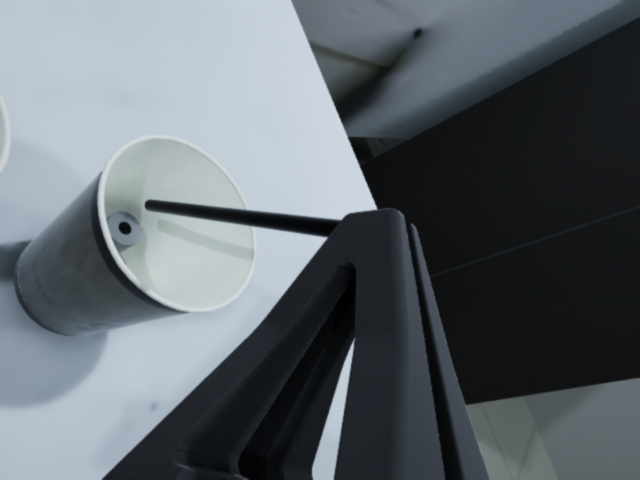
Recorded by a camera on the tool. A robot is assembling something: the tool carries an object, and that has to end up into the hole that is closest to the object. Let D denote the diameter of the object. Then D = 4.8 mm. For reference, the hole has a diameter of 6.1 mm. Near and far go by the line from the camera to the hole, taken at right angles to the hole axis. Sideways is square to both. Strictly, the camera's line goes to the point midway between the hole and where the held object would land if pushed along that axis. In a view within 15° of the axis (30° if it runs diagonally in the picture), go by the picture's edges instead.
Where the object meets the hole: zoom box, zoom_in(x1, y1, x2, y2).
zoom_in(40, 120, 200, 280)
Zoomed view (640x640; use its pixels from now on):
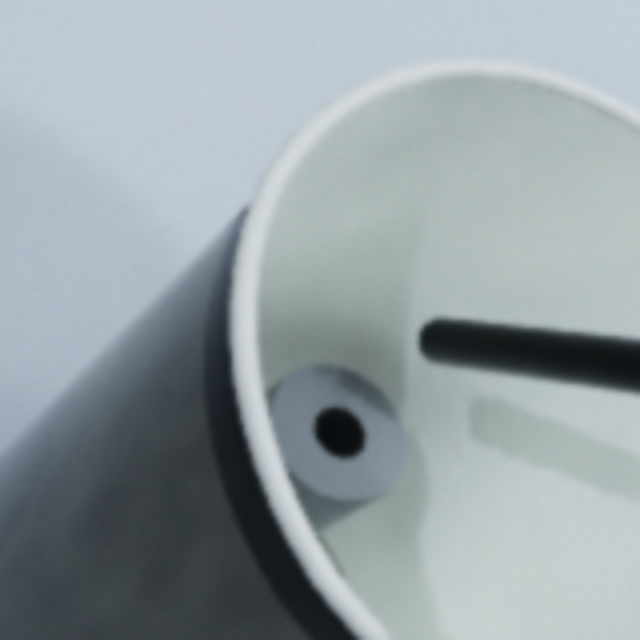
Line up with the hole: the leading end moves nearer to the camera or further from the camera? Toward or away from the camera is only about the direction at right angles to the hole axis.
further
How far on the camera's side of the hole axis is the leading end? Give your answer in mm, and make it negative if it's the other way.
+5.6
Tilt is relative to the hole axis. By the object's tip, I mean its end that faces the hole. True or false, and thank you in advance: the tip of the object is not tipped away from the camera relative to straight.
False
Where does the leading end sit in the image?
(441, 341)
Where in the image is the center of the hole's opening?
(340, 432)
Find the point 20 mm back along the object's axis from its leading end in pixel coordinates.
(535, 353)
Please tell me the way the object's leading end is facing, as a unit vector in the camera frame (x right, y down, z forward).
[-0.69, -0.11, 0.71]
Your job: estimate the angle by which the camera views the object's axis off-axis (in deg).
25 degrees
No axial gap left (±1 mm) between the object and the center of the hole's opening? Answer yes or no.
no
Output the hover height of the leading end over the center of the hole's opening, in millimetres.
28.9 mm
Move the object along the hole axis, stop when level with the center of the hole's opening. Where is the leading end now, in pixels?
(293, 442)
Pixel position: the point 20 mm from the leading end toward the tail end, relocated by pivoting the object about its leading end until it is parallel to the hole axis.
(559, 261)
